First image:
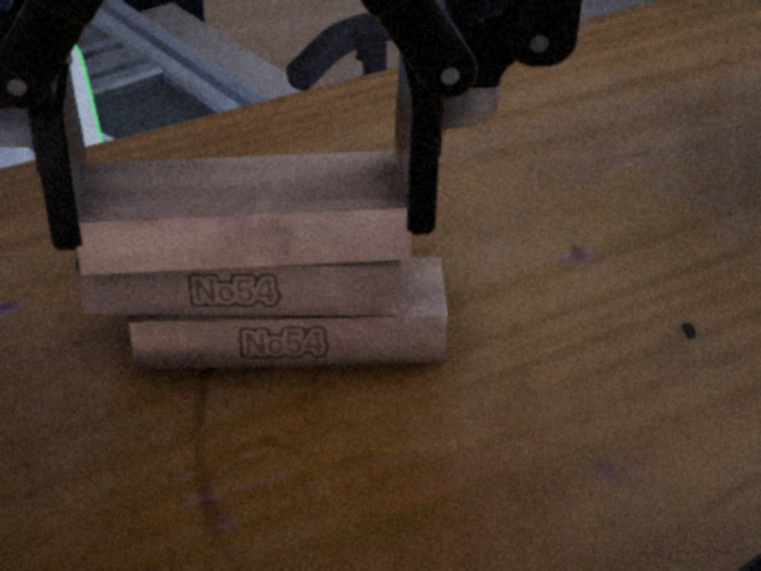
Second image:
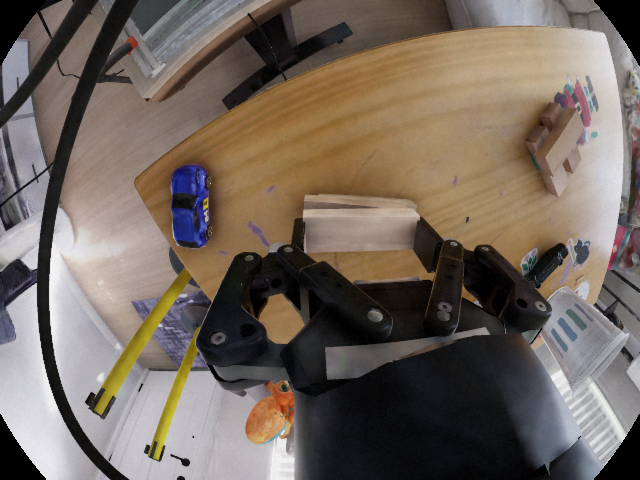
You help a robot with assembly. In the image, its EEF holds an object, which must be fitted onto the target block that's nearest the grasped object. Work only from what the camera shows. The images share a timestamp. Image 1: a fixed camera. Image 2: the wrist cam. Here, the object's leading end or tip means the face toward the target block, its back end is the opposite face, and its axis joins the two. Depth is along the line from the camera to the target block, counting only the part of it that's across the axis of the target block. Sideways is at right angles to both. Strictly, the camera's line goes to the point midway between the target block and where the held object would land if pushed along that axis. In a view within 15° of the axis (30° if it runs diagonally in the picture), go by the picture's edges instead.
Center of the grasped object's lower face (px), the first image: (246, 236)
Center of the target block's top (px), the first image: (242, 235)
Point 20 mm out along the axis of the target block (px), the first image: (237, 162)
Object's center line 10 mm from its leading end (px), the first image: (244, 201)
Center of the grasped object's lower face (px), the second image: (359, 225)
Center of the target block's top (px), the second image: (357, 222)
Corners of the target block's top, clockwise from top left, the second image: (303, 199), (412, 211), (404, 242), (300, 234)
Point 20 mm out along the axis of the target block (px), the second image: (362, 234)
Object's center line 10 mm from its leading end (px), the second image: (361, 231)
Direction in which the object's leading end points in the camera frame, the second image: [-0.03, -0.46, 0.89]
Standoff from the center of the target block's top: 0.8 mm
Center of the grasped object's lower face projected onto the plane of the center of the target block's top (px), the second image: (358, 224)
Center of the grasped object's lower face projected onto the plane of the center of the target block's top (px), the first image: (247, 239)
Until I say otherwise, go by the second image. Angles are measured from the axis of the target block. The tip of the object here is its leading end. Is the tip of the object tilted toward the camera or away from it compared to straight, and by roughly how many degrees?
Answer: Toward the camera, 2°
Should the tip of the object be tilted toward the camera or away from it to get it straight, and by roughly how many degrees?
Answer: Away from the camera, 2°
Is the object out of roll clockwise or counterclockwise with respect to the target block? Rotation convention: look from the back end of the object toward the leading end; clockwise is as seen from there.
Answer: Counterclockwise
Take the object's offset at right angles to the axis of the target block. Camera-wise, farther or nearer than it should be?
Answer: Farther
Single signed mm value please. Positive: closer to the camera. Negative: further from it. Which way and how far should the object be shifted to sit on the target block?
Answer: 2.0
